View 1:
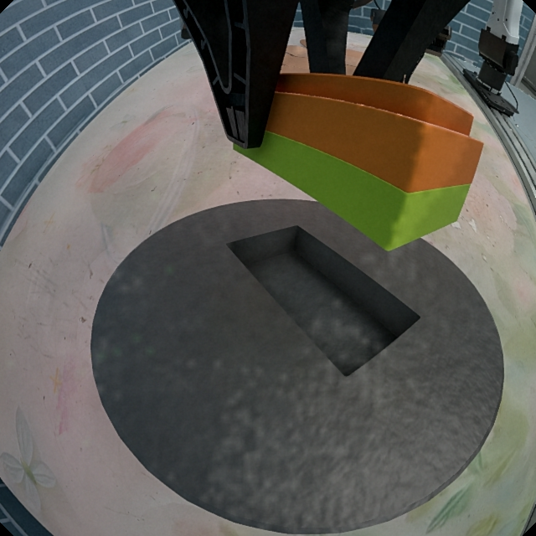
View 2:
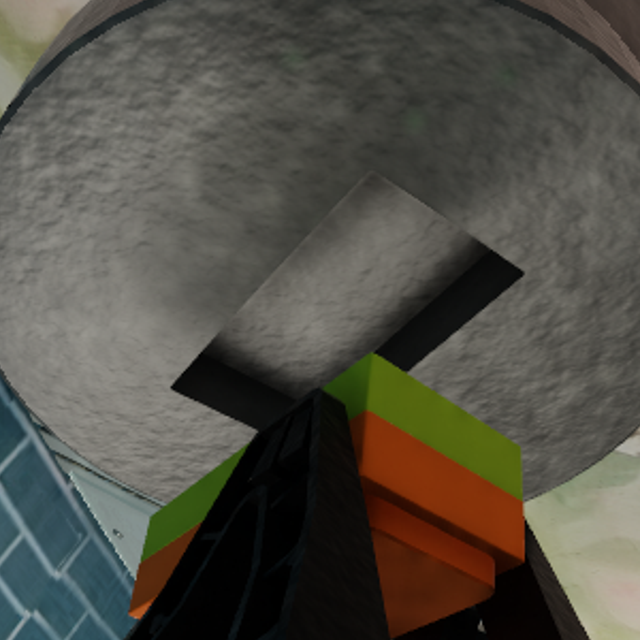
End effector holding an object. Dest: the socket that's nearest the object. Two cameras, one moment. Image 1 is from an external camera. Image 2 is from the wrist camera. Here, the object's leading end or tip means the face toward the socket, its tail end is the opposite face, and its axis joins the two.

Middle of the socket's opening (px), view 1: (315, 276)
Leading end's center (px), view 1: (331, 172)
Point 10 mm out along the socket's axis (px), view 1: (319, 252)
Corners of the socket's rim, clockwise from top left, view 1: (225, 243), (297, 225), (421, 317), (345, 377)
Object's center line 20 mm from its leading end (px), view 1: (341, 98)
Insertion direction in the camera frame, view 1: [-0.04, 0.80, 0.59]
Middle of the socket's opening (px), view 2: (334, 333)
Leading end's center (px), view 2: (317, 487)
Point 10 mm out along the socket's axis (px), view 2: (332, 371)
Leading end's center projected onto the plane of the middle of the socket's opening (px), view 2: (325, 333)
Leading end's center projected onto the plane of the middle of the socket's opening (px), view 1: (313, 279)

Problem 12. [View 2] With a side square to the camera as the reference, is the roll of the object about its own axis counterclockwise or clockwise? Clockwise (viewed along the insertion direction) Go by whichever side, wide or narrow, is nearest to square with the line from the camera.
Clockwise

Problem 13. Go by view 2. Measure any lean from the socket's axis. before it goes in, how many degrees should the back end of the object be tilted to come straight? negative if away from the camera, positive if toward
+2°

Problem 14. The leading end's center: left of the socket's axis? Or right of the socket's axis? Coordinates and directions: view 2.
Left

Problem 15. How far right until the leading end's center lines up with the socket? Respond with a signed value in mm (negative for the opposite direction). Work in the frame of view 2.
1.8

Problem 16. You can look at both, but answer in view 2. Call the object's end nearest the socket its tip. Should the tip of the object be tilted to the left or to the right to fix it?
The tip should be tilted to the left.

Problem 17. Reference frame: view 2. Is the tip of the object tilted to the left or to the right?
The tip is tilted to the right.

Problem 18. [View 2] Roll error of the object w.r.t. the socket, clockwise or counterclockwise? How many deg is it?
Clockwise, 2°

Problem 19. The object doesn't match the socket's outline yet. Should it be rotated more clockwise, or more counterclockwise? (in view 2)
It should be rotated more counterclockwise.

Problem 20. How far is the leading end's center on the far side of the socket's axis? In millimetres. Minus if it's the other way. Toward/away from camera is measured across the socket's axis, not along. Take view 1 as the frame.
-1.8
